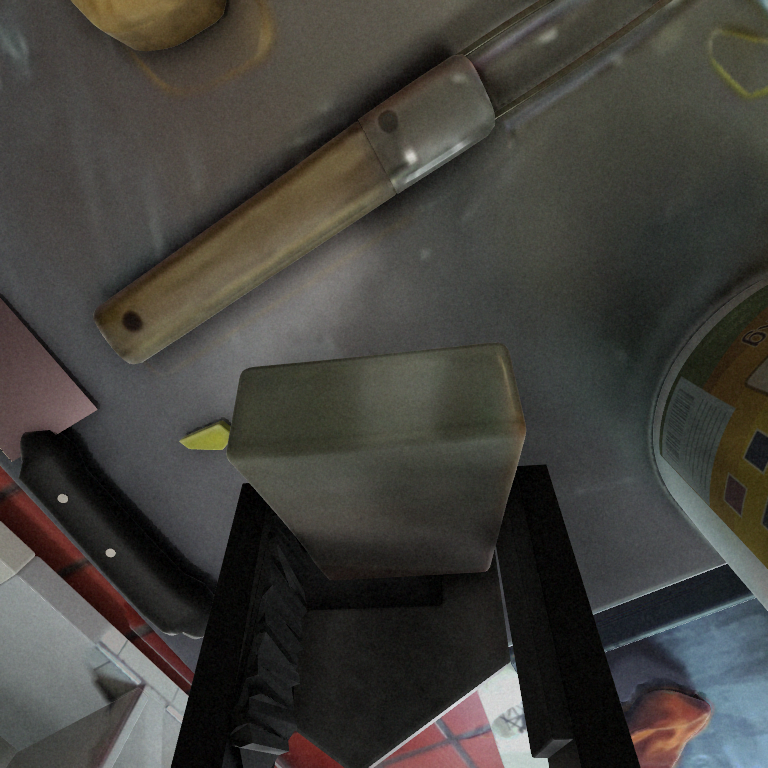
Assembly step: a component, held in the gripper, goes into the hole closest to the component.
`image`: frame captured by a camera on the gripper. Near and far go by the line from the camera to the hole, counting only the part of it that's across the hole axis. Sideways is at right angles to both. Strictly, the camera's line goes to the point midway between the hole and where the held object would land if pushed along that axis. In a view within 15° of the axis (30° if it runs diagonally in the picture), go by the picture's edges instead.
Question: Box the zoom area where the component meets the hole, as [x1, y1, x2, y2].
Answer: [180, 190, 640, 650]
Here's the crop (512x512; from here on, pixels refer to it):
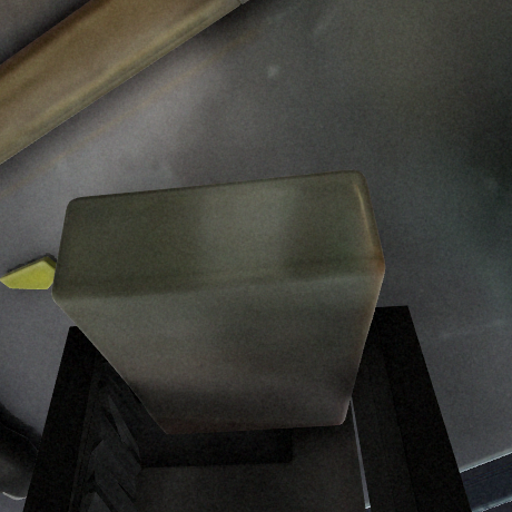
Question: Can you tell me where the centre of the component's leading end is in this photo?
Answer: x=250, y=396
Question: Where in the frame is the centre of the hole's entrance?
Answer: x=199, y=427
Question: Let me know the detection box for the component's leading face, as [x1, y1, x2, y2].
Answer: [164, 359, 343, 436]
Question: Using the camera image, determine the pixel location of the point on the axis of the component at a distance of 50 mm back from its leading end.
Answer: x=231, y=320
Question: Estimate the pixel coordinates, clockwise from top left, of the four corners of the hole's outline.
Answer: x=114, y=396, x=288, y=388, x=294, y=462, x=106, y=469
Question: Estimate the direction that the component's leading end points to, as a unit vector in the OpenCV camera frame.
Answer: [0.11, 0.56, 0.82]
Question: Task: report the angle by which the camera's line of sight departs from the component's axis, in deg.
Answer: 16.5 degrees
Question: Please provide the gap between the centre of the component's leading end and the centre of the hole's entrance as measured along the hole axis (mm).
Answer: 1 mm
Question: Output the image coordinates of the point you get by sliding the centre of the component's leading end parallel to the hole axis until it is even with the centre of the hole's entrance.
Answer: x=250, y=397
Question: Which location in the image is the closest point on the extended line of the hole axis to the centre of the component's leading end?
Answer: x=199, y=426
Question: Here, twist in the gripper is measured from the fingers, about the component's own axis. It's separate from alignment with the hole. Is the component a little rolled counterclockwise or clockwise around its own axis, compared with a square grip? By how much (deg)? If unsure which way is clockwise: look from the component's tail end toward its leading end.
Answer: counterclockwise, 0.4 degrees
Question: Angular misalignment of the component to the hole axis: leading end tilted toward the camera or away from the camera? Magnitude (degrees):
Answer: away, 0.8 degrees
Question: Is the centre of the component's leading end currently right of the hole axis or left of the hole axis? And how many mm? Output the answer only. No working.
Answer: right, 15 mm
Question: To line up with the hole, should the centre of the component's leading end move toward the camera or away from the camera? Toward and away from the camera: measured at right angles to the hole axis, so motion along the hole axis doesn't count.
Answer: toward
